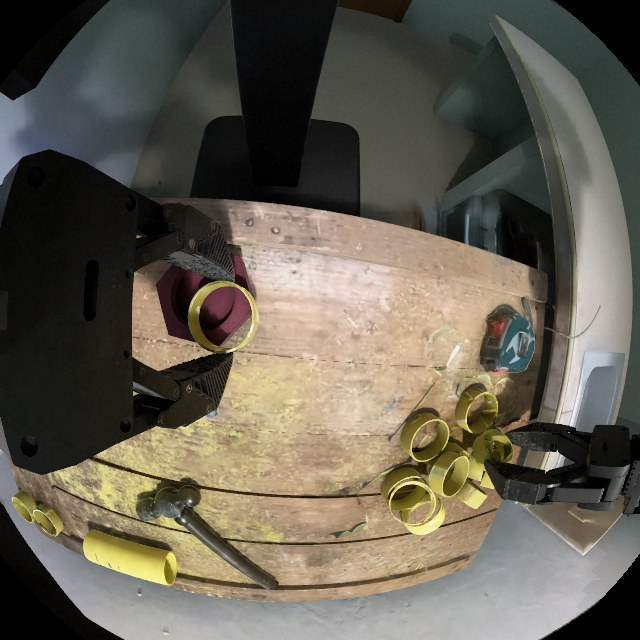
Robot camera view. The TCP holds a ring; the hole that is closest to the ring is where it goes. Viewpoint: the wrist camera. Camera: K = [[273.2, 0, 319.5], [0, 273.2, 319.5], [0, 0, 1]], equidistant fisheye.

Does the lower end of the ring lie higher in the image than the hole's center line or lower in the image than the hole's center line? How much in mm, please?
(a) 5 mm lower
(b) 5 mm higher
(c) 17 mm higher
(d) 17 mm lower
d
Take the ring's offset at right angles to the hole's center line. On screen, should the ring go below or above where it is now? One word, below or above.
above
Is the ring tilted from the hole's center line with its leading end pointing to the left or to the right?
Right
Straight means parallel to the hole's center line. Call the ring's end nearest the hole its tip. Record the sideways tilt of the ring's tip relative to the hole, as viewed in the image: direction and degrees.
Right, 4°
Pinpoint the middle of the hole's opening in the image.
(202, 295)
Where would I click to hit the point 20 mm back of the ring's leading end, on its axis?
(220, 316)
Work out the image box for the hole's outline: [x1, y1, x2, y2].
[170, 260, 235, 331]
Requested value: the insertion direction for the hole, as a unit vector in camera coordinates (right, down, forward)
[-0.15, -0.02, 0.99]
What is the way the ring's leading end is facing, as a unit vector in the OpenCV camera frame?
[-0.08, 0.00, 1.00]
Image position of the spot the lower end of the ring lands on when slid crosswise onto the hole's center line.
(200, 295)
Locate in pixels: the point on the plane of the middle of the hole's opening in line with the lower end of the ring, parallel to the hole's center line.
(228, 317)
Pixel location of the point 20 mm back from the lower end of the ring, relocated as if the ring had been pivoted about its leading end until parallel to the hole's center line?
(222, 317)
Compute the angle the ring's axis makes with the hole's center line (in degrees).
4 degrees
